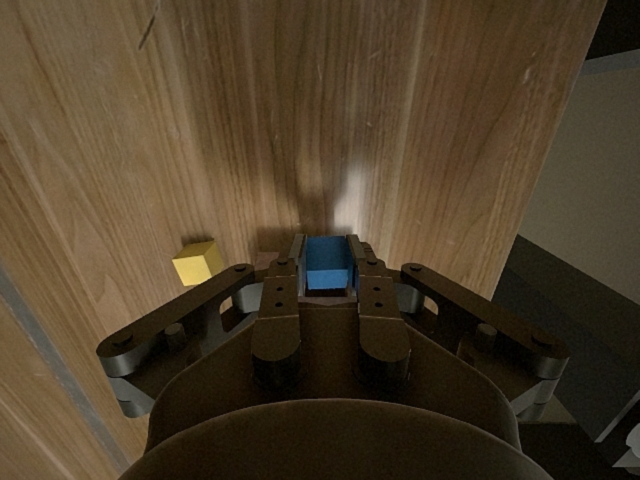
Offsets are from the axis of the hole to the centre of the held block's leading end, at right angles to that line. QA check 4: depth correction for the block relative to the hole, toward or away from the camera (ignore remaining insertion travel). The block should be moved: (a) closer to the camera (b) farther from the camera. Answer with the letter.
a
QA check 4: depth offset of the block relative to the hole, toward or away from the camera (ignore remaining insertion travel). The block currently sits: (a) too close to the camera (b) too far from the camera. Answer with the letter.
b
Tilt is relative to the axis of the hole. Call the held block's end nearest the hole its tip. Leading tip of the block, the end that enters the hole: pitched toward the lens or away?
Away
